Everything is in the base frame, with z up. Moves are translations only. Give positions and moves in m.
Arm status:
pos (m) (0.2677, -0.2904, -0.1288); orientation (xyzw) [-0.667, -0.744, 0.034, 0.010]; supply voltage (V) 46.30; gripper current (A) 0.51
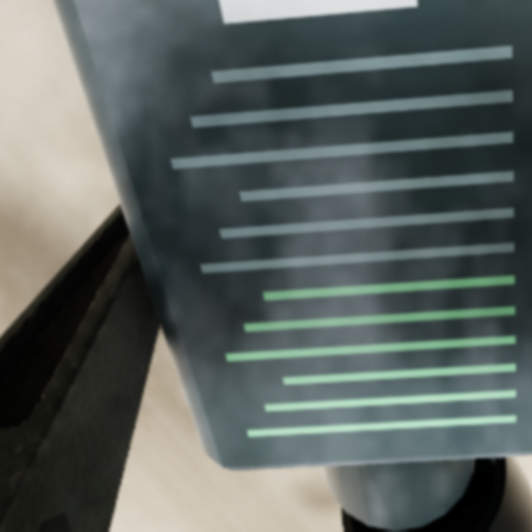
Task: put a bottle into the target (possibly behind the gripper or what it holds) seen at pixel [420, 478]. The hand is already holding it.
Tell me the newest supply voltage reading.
46.30 V
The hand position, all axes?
(0.2677, -0.2904, -0.1288)
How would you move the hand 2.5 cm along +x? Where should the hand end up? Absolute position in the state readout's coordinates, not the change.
(0.2927, -0.2904, -0.1288)
